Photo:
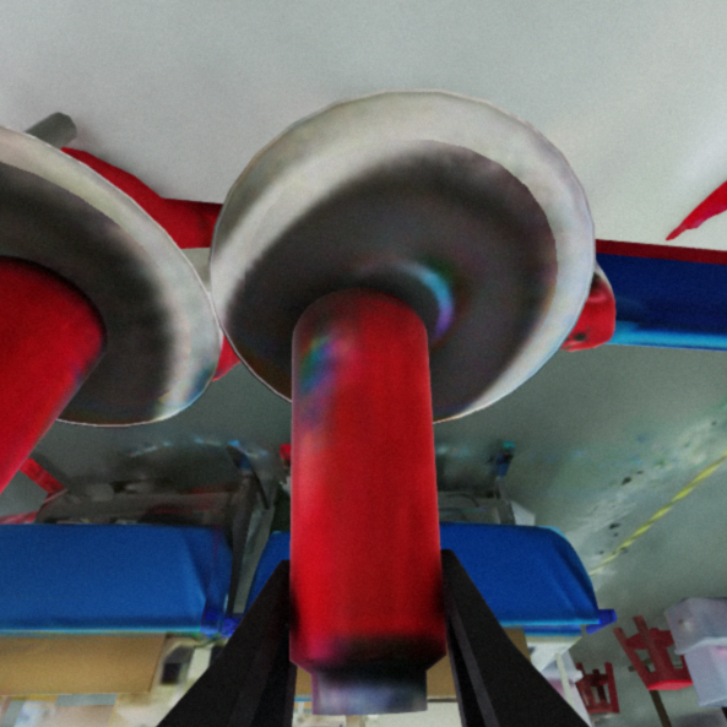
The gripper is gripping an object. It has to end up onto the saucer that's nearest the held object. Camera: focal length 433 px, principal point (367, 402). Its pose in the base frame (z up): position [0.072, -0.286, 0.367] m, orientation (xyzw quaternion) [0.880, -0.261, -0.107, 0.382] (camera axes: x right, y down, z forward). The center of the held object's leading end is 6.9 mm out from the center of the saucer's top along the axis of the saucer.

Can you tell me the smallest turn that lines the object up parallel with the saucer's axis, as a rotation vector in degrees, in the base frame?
[-9, 4, 0]
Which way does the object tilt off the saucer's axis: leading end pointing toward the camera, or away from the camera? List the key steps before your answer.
Leading end at (359, 335)
50 mm back along its center line: (363, 462)
If it were straight, that would be at (359, 446)
The difference has a component of 18.0 px away from the camera
At about 2.09 px/mm, that's 18.0 / 2.09 = 8.6 mm
Its tail end leans asin(8.6 / 50) = 10° that way, so its leading end points toward the camera
Answer: Toward
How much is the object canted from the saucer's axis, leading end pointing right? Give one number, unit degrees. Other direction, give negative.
-1
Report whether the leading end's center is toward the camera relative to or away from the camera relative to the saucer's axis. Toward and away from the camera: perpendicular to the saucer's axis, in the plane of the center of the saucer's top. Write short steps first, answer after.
Leading end at (359, 335), saucer at (399, 309)
Gap along the axis ≈ 6.9 mm
Pushed straight on, it lands at (360, 323)
Its miss has a component of 11.7 px away from the camera
Scale that way ≈ 2.27 px/mm
Offset = 11.7 / 2.27 = 5.2 mm
Answer: Away
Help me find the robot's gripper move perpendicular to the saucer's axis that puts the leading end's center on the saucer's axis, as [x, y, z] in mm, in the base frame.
[15.2, -2.6, 0.0]
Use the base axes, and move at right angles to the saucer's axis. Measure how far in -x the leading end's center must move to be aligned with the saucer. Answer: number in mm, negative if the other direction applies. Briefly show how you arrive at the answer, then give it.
Move right ≈ 14.5 mm, along [0.87, -0.49, 0.00]
Move away from the camera ≈ -5.1 mm, along [-0.49, -0.87, 0.00]
x: 14.5 × 0.87 + -5.1 × -0.49 = 15.1 mm
Answer: -15.1
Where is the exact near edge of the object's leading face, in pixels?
(354, 286)
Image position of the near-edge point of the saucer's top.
(397, 86)
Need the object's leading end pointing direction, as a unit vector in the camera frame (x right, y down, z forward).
[-0.03, -0.83, 0.55]
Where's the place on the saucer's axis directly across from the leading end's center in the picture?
(400, 321)
